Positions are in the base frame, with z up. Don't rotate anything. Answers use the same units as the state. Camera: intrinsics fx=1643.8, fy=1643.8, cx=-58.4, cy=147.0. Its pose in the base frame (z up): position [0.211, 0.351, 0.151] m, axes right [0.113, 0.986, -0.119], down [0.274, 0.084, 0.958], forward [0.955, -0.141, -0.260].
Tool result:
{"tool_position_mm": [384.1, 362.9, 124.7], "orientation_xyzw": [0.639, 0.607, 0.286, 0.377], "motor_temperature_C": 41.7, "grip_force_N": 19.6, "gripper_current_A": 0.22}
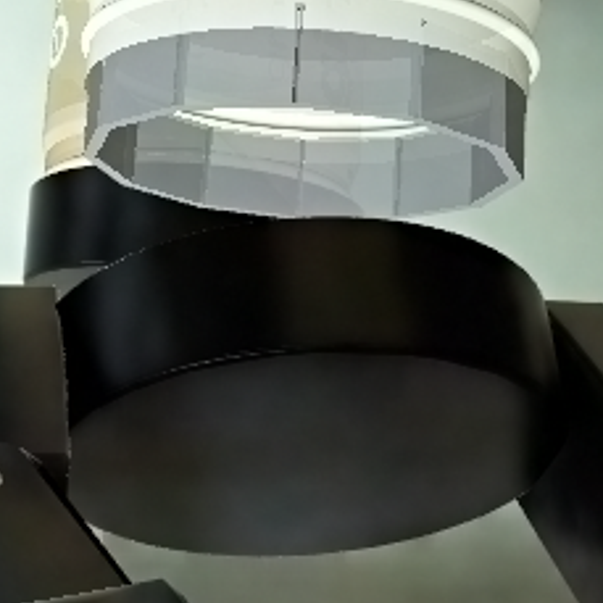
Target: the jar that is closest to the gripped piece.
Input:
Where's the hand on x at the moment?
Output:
384.1 mm
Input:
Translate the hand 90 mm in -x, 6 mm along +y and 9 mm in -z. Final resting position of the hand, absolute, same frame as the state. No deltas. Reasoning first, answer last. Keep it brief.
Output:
Now at [384.1, 362.9, 124.7]
Move by [-90.0, 6.0, -9.0]
x: 384.1 - 90.0 = 294.1
y: 362.9 + 6.0 = 368.9
z: 124.7 - 9.0 = 115.7
Answer: [294.1, 368.9, 115.7]
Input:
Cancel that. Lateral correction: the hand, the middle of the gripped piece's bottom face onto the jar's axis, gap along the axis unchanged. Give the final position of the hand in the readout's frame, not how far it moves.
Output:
[383.6, 362.9, 124.7]
